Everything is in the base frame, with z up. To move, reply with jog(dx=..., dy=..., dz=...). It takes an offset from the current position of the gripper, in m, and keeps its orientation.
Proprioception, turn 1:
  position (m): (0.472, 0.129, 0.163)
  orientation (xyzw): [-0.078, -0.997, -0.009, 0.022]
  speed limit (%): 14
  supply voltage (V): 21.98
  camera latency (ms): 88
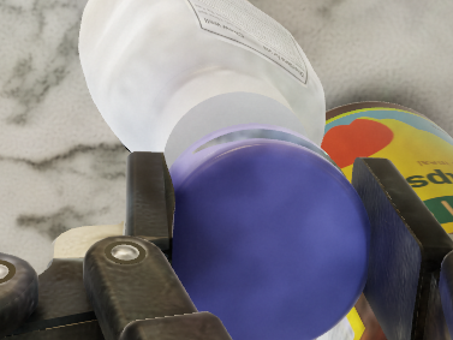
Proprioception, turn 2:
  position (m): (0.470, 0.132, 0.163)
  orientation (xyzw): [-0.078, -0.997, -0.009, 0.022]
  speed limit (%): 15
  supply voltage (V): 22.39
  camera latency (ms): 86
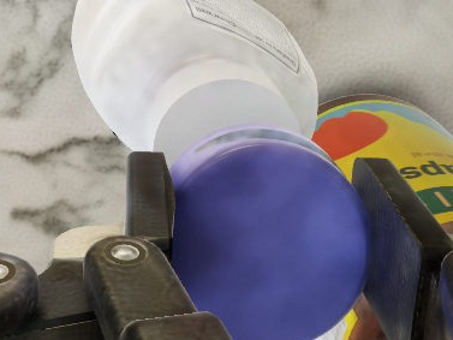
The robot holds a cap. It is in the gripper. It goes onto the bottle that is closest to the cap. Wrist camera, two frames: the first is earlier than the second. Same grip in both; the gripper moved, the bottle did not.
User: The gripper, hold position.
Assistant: jog(dx=0.000, dy=0.000, dz=0.000)
